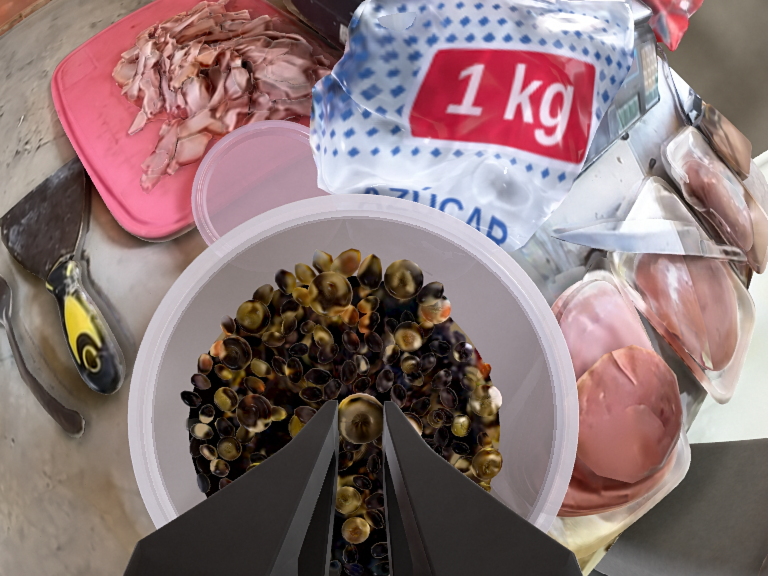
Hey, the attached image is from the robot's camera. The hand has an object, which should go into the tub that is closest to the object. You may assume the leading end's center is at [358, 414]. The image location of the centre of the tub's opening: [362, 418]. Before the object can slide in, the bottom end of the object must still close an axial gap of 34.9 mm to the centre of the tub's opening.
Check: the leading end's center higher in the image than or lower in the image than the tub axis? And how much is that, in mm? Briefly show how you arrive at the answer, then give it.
Leading end at [358, 414], tub at [362, 418]
Gap along the axis ≈ 34.9 mm
Pushed straight in, it lands at [353, 415]
Its miss has a component of 2.2 px toward the top of the picture
Scale that way ≈ 2.55 px/mm
Offset = 2.2 / 2.55 = 0.9 mm
=> 0.9 mm higher
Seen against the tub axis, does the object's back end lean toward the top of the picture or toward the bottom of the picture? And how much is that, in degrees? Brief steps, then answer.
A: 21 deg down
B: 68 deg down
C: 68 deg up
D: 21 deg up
Leading end at [358, 414]
10 mm back along its center line: [364, 427]
If it were straight, that would be at [361, 414]
The difference has a component of 13.0 px toward the bottom of the picture
At about 3.58 px/mm, that's 13.0 / 3.58 = 3.6 mm
Its back end leans asin(3.6 / 10) = 21° that way, so its leading end points toward the top of the picture
=> A
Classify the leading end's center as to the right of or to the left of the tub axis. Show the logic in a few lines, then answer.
Leading end at [358, 414], tub at [362, 418]
Gap along the axis ≈ 34.9 mm
Pushed straight in, it lands at [353, 415]
Its miss has a component of 9.2 px left
Scale that way ≈ 2.59 px/mm
Offset = 9.2 / 2.59 = 3.6 mm
=> Left
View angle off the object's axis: 23 deg
